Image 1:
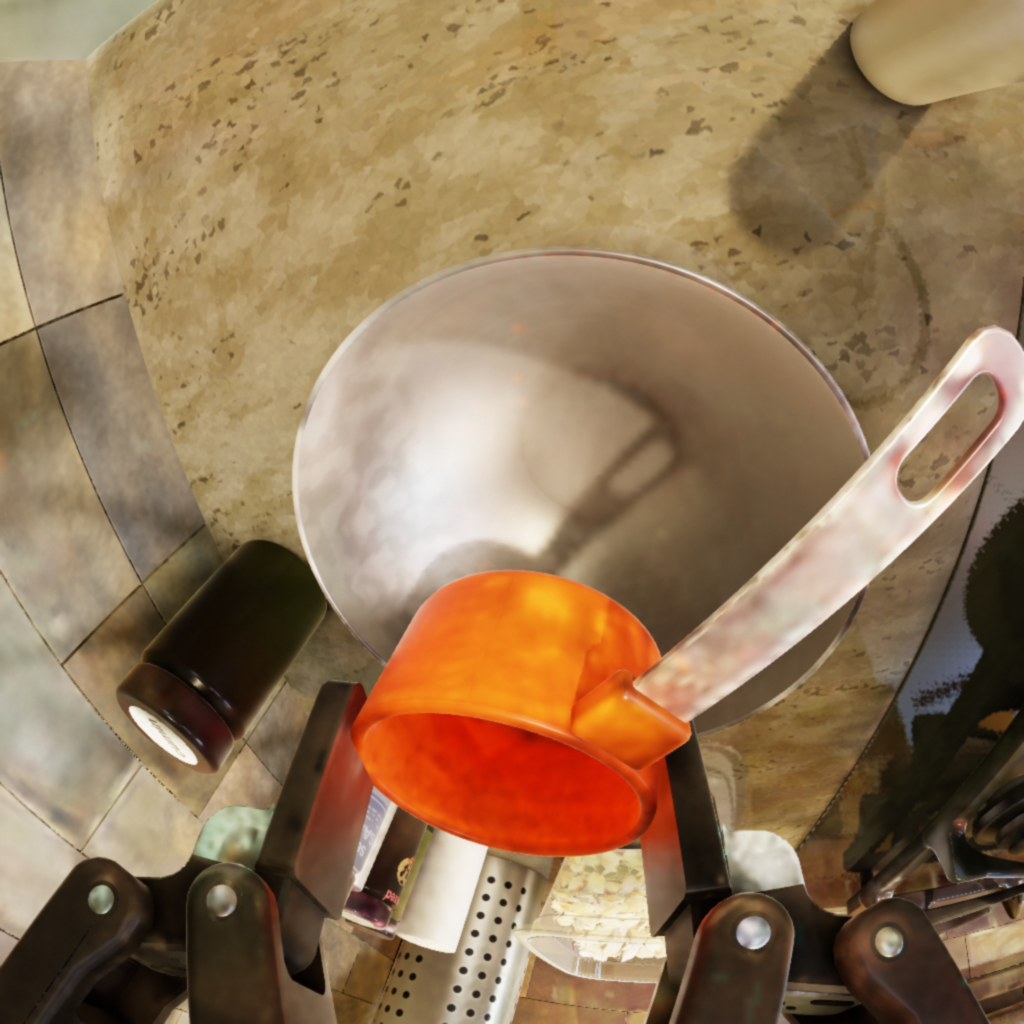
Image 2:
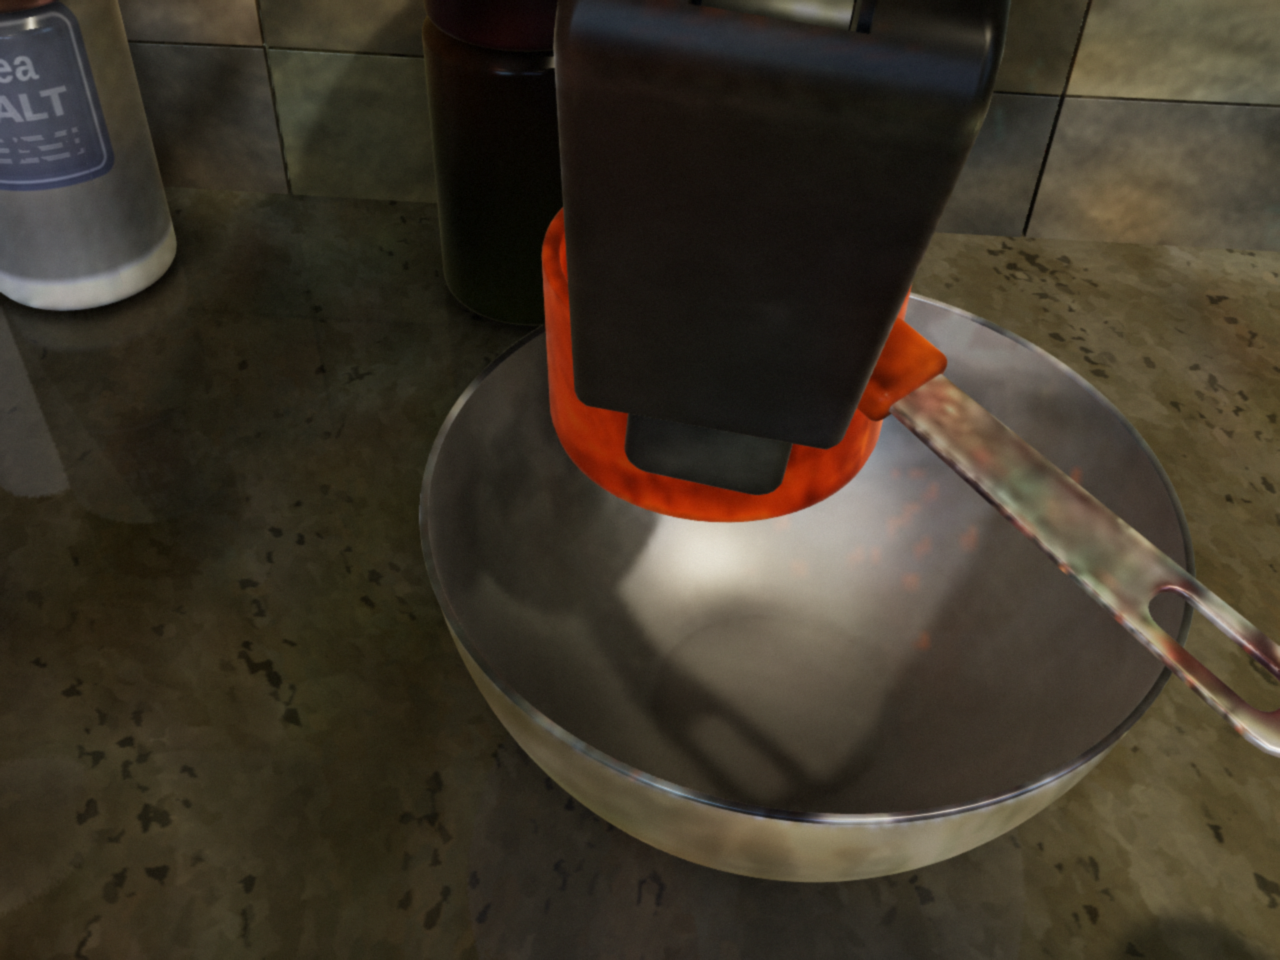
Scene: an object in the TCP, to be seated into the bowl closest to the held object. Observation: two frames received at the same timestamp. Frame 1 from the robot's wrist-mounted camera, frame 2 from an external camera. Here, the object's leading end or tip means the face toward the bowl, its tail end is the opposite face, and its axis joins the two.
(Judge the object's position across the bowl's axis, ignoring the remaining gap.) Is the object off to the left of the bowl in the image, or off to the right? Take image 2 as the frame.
It's off to the left.
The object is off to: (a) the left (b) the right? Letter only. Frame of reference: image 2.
a
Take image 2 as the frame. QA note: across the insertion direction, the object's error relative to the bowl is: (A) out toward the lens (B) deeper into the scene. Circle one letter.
B
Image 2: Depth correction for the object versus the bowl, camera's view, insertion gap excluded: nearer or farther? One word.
nearer
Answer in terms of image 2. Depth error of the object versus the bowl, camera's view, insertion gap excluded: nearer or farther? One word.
farther
